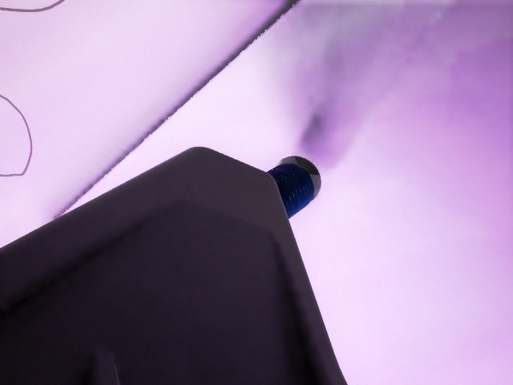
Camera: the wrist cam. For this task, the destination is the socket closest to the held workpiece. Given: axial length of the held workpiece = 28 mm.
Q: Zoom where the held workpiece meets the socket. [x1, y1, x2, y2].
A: [240, 110, 370, 240]
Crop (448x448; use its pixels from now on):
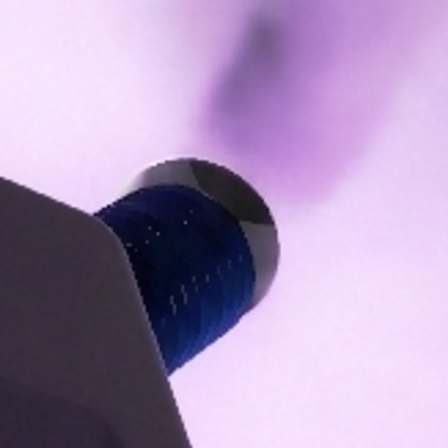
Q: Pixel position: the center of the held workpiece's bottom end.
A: (178, 263)
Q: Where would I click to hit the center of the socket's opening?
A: (192, 243)
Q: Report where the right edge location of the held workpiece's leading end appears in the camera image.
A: (257, 278)
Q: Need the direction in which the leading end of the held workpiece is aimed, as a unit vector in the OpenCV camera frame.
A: [0.46, -0.27, 0.85]
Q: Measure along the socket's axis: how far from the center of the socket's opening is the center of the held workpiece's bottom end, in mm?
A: 7.1 mm
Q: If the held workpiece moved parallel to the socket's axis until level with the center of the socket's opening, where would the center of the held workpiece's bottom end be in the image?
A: (219, 208)
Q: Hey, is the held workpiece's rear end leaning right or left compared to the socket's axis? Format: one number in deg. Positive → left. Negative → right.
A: +6.9
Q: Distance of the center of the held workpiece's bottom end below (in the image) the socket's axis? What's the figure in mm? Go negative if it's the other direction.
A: -2.1
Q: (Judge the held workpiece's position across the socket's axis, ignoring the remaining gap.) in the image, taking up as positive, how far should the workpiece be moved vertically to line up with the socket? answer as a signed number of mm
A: -2.1 mm
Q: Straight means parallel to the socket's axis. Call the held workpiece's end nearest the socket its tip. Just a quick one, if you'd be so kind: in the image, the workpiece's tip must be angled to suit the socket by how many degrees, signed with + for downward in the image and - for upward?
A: -6.7°
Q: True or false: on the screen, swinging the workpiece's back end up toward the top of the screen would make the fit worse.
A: True
